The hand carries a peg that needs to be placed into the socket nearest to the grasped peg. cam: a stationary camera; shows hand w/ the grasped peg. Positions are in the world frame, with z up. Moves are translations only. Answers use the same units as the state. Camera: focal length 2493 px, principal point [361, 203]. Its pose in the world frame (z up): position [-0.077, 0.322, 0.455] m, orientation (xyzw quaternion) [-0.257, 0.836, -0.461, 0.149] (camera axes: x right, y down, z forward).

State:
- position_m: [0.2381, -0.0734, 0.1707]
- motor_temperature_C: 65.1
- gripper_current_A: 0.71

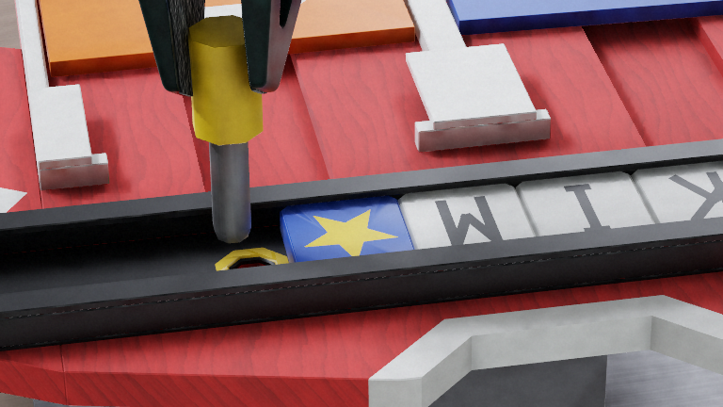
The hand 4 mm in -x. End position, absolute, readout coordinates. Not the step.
[0.2341, -0.0734, 0.1707]
